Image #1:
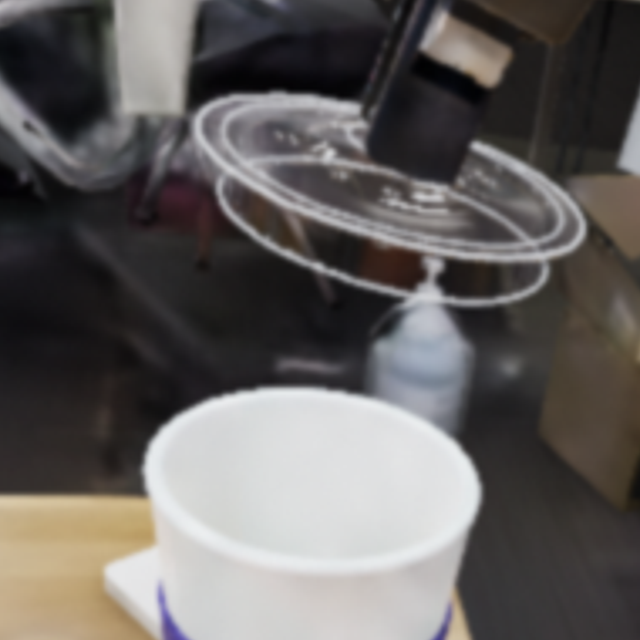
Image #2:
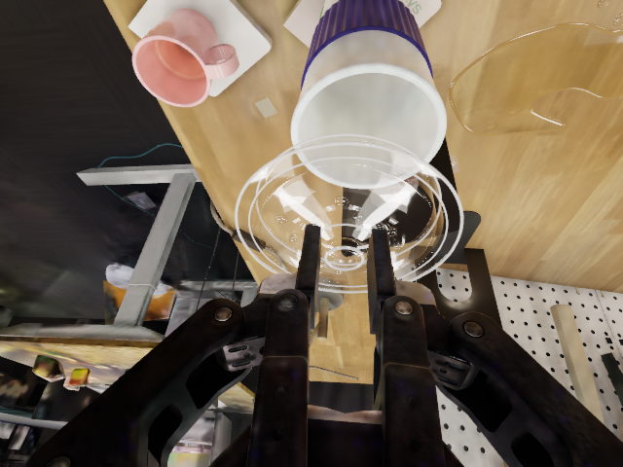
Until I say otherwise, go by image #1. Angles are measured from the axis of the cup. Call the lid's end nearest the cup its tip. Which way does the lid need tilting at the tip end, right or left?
Right

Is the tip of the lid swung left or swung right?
It's swung left.

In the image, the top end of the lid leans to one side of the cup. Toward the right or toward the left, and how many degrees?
Toward the right, 5°

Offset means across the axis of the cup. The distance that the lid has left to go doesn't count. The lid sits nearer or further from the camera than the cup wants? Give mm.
Further, 12.3 mm.

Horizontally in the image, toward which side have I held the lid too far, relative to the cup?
The right.

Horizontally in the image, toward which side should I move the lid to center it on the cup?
The left.
